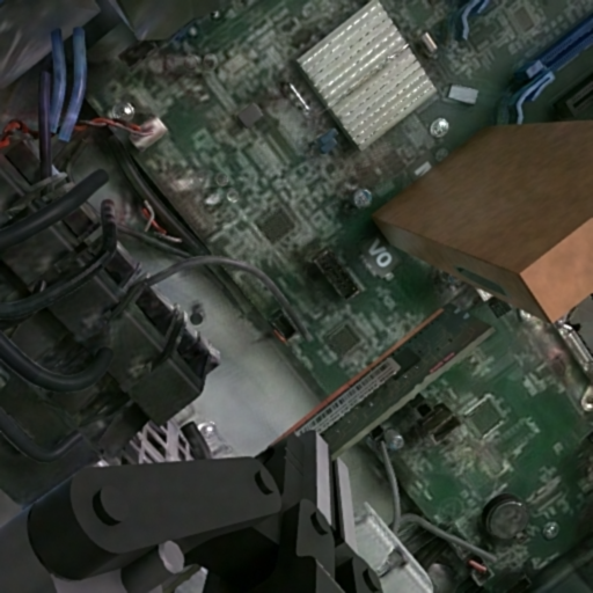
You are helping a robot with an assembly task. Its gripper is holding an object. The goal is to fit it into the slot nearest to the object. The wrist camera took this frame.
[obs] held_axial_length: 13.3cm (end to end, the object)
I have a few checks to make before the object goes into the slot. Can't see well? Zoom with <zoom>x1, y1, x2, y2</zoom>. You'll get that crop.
<zoom>223, 190, 593, 560</zoom>
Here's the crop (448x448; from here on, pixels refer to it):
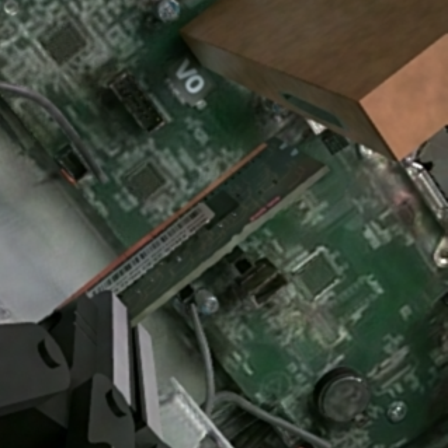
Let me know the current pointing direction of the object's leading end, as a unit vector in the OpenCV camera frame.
[0.78, -0.63, -0.01]
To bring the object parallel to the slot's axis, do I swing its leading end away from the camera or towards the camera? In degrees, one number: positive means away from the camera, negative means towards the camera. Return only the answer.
0
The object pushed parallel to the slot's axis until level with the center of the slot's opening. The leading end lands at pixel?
[328, 128]
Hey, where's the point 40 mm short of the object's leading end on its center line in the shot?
[166, 258]
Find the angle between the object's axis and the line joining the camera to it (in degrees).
80 degrees
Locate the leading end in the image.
[299, 151]
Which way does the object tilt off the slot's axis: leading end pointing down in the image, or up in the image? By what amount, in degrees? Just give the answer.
up, 1 degree
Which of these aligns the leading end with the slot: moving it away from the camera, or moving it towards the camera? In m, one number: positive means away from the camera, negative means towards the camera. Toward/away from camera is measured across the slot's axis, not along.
0.0022
